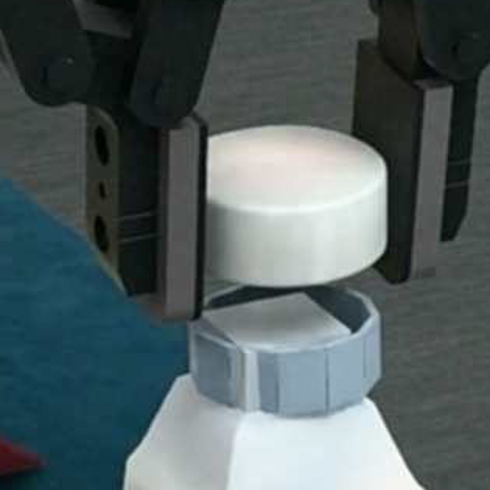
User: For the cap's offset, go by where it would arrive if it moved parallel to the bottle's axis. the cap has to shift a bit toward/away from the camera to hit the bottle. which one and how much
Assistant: toward, 2 mm
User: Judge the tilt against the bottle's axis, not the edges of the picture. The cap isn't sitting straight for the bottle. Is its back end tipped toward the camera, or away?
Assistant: Toward
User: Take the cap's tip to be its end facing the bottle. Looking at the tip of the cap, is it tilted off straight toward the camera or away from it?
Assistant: Away
